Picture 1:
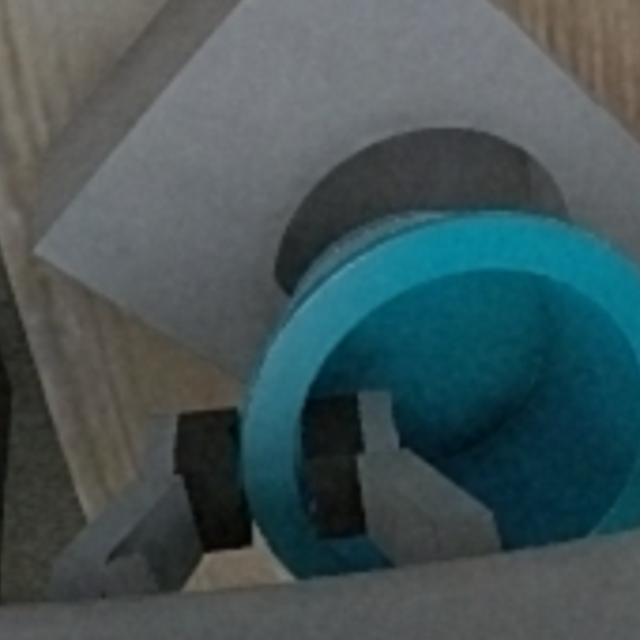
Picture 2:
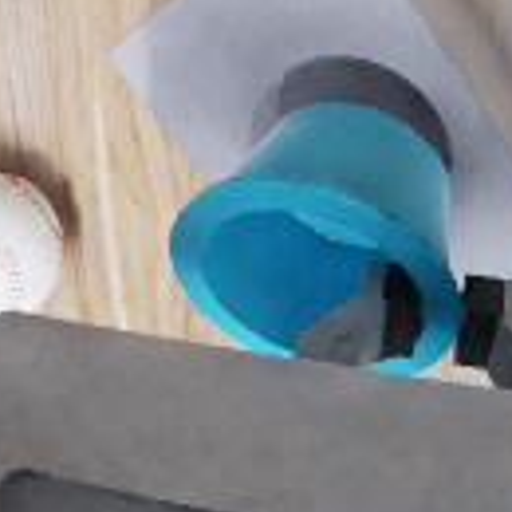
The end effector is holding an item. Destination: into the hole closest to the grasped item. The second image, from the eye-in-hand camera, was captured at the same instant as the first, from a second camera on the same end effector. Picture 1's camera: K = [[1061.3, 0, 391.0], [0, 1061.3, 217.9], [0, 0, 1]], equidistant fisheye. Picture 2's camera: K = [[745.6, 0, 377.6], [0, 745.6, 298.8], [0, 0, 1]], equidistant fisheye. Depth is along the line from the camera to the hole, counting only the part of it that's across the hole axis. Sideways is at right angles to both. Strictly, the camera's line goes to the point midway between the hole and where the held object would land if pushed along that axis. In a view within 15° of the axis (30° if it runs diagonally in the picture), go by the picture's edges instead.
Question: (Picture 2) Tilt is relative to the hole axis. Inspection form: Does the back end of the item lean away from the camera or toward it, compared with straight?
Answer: The back end leans 12° away from the camera.

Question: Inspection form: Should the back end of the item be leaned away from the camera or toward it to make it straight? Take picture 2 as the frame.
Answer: The back end should be leaned 12° toward the camera.

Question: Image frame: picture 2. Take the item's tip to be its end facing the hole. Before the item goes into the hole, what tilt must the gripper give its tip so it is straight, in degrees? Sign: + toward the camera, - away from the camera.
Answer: -12°

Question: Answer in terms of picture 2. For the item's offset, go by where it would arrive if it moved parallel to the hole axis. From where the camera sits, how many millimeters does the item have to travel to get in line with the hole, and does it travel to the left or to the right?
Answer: 6 mm, to the left

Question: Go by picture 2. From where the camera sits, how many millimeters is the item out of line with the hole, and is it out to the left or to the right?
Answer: 6 mm, to the right

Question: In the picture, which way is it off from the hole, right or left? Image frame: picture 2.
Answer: right

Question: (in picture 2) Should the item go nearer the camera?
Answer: No

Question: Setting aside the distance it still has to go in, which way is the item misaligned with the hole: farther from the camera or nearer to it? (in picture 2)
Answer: Nearer
